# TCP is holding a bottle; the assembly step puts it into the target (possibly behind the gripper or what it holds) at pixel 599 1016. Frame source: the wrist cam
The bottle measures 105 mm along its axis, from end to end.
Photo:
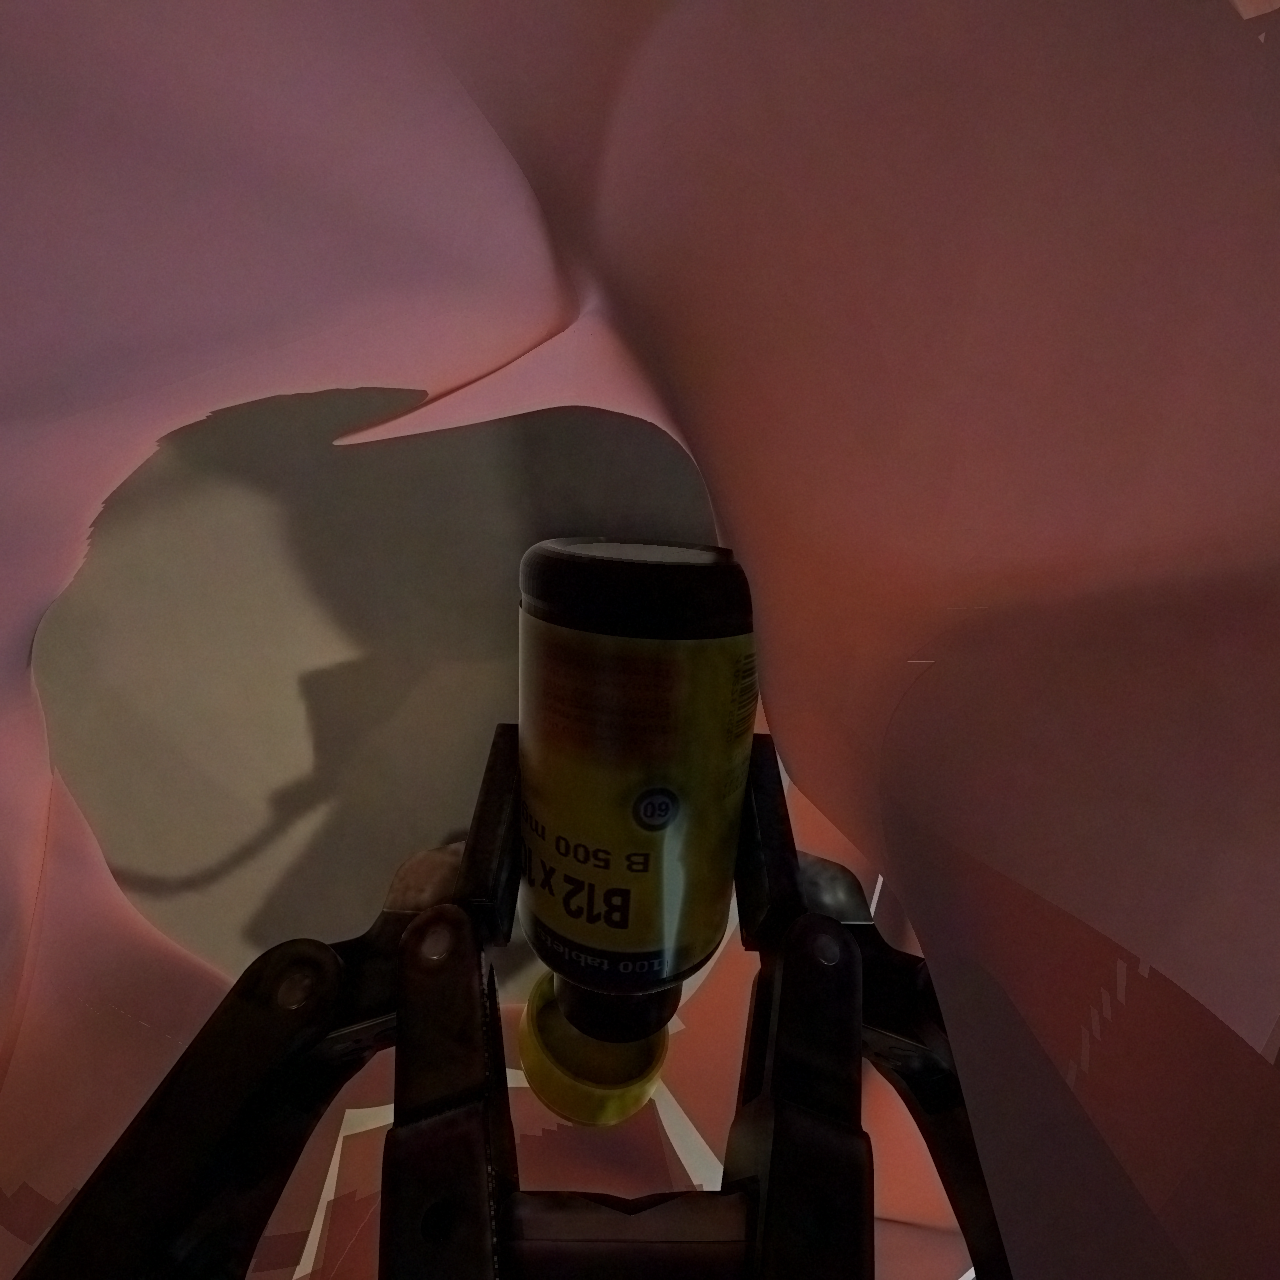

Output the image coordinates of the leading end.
(618, 979)

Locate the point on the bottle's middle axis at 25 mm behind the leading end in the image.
(624, 894)

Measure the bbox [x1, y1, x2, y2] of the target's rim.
[535, 962, 660, 1083]

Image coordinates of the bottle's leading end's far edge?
(633, 931)

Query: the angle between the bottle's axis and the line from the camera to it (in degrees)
42

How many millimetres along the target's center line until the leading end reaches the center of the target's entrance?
22.9 mm

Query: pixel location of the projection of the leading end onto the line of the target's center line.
(622, 948)

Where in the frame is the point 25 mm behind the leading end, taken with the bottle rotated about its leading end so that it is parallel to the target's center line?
(647, 894)

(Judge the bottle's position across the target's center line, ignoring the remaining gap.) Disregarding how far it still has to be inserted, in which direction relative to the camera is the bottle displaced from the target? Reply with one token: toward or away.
toward

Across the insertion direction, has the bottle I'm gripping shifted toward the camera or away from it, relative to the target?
It has shifted toward the camera.

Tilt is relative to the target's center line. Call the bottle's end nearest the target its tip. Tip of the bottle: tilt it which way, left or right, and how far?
12° to the left

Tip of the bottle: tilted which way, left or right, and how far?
12° to the right

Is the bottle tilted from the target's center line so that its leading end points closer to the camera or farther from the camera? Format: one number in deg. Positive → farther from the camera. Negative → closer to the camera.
6

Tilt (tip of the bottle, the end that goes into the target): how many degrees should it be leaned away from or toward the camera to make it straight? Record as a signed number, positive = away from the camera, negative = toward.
-6°
